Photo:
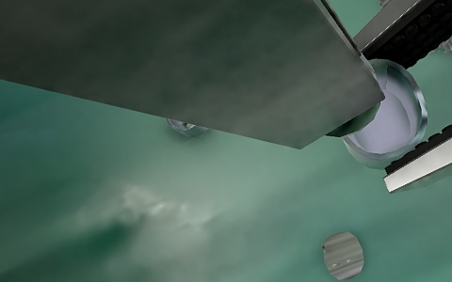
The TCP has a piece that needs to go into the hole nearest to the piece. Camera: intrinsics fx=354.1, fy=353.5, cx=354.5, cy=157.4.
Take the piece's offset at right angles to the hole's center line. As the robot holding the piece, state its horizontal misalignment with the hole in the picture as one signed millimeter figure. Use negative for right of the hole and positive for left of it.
+9.2 mm

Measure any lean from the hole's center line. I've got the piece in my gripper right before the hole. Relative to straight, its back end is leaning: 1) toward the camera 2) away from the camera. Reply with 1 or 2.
1

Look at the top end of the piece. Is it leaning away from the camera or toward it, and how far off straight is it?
Toward the camera, 5 degrees

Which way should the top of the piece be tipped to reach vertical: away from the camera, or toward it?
away

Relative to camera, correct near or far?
Near

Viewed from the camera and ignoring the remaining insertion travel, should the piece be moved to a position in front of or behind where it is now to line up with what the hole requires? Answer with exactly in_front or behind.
in_front

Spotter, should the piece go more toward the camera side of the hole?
Yes

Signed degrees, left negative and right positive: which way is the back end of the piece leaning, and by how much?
-13°

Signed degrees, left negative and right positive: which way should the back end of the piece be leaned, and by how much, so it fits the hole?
+13°
